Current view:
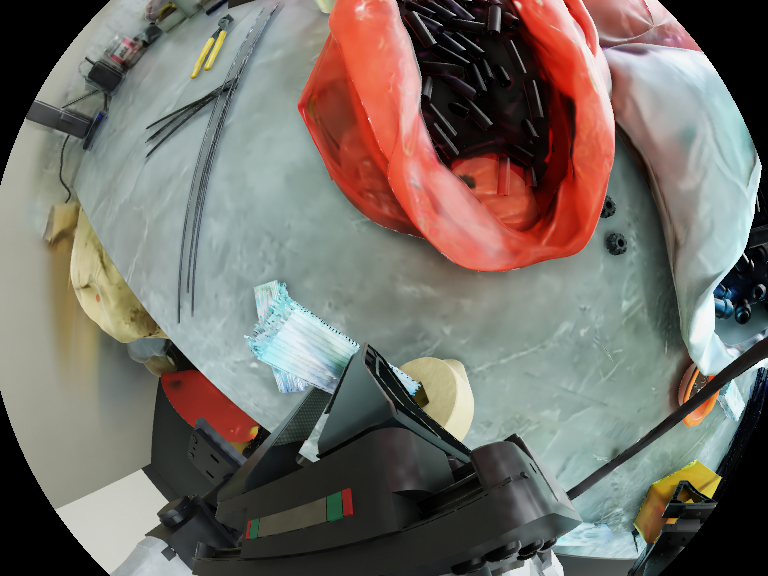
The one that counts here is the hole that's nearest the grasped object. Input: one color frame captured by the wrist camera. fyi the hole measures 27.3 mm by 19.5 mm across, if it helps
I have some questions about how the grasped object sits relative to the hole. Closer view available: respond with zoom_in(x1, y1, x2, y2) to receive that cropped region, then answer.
zoom_in(310, 280, 480, 450)
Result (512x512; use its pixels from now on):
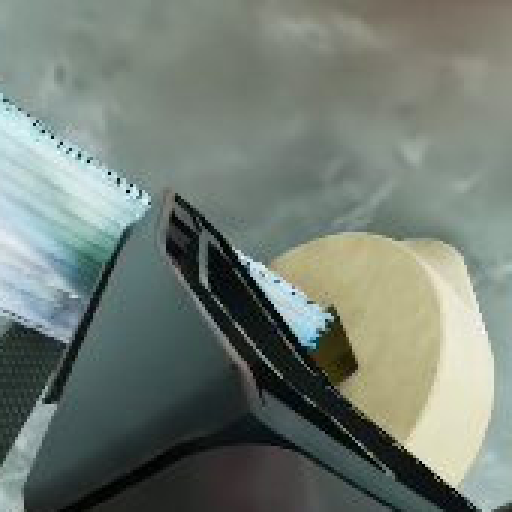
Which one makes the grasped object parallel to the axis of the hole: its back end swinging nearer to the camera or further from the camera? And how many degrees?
Further, 13°
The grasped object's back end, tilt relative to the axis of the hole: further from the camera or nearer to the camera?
Nearer
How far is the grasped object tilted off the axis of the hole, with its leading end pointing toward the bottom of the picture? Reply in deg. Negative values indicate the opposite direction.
-6
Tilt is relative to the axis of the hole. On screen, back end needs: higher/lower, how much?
Higher, 6°
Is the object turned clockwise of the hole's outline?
No.
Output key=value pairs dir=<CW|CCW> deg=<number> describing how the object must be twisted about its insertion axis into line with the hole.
dir=CW deg=21
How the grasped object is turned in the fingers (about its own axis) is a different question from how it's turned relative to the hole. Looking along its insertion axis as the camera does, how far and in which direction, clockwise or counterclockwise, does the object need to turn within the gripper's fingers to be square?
It needs to turn 23° clockwise in the fingers.
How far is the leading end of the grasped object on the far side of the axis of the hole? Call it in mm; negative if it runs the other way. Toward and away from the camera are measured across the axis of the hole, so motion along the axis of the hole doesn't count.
4.3
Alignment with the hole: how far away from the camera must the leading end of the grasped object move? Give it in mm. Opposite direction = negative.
-4.3
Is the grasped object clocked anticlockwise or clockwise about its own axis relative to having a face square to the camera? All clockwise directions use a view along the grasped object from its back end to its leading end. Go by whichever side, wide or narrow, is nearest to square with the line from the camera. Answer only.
Clockwise
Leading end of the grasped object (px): (277, 349)
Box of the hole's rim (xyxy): [233, 302, 362, 442]
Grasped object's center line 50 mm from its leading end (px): (114, 267)
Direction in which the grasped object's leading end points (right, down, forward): [0.57, 0.54, 0.62]
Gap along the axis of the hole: 3.4 mm
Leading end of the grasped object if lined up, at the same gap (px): (283, 365)
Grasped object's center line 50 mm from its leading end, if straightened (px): (102, 216)
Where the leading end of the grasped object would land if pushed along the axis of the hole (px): (287, 356)
